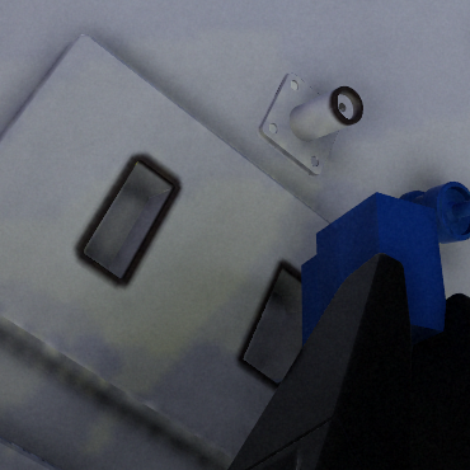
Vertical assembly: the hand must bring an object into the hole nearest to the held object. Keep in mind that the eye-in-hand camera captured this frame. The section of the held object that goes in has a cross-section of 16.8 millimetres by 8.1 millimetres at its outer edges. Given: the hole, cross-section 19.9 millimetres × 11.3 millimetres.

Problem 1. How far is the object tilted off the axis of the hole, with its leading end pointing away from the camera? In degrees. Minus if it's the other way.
1
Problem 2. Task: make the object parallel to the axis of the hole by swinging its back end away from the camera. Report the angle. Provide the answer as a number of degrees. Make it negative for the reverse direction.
1
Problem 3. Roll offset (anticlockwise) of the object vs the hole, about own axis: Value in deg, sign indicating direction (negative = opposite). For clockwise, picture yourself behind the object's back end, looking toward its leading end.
20
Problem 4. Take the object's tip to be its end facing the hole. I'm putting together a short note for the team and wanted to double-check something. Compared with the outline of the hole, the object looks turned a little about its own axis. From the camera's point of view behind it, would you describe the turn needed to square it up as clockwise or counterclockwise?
Clockwise
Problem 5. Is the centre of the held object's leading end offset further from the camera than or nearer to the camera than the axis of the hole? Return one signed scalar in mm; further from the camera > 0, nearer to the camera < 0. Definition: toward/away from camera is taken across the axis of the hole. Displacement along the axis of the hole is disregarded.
-2.0
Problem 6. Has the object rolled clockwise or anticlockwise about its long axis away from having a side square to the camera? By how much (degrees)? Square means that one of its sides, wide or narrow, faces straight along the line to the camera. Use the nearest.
clockwise, 33 degrees
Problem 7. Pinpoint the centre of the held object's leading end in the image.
(320, 313)
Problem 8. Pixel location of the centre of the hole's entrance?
(285, 326)
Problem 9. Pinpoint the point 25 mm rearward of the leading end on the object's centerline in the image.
(407, 263)
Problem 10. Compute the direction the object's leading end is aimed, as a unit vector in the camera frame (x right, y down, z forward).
[-0.53, 0.48, 0.70]
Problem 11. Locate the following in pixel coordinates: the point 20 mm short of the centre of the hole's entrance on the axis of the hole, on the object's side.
(352, 317)
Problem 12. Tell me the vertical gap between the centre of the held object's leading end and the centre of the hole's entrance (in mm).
13.9 mm
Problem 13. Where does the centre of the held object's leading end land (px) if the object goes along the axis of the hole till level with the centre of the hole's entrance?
(276, 320)
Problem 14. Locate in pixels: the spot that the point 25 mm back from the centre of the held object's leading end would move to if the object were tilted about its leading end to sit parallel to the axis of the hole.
(418, 297)
